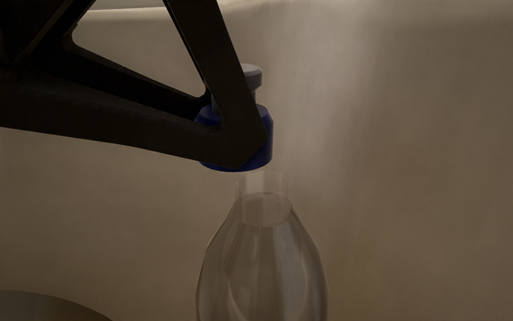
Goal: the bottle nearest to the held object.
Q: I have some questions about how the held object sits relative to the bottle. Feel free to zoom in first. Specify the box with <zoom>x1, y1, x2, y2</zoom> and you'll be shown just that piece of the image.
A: <zoom>160, 90, 360, 290</zoom>
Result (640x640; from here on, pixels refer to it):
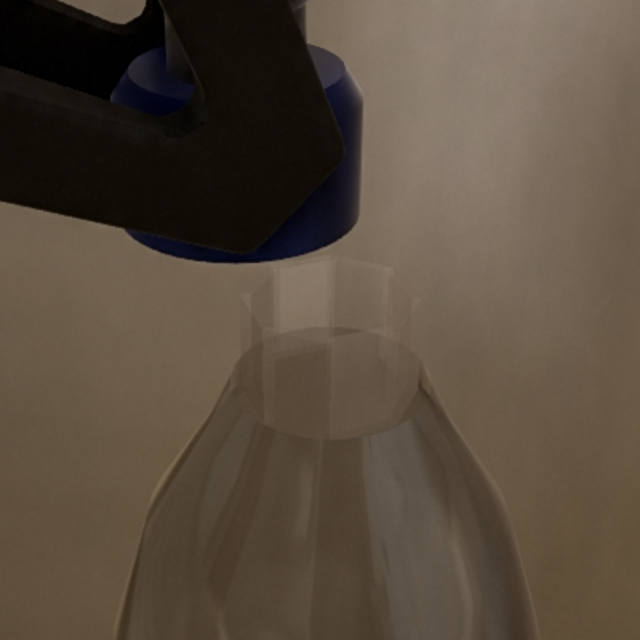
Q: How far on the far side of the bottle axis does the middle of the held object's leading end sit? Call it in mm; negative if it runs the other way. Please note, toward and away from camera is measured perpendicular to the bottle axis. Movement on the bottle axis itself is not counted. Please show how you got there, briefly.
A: Leading end at (240, 207), bottle at (331, 296)
Gap along the axis ≈ 12.0 mm
Pushed straight on, it lands at (242, 302)
Its miss has a component of 6.1 px nearer to the camera
Scale that way ≈ 4.27 px/mm
Offset = 6.1 / 4.27 = 1.4 mm
=> -1.4
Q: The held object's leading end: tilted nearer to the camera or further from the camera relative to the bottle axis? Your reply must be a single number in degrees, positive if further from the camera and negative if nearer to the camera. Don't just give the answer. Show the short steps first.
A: Leading end at (240, 207)
10 mm back along its center line: (238, 121)
If it were straight, that would be at (238, 121)
The difference has a component of 0.3 px nearer to the camera
At about 3.27 px/mm, that's 0.3 / 3.27 = 0.1 mm
Its top leans asin(0.1 / 10) = 1° that way, so its leading end points further from the camera
=> 1
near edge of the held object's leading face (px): (235, 263)
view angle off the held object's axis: 65 degrees
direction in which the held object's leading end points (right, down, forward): [-0.01, 0.90, 0.44]
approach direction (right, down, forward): [0.00, 0.90, 0.43]
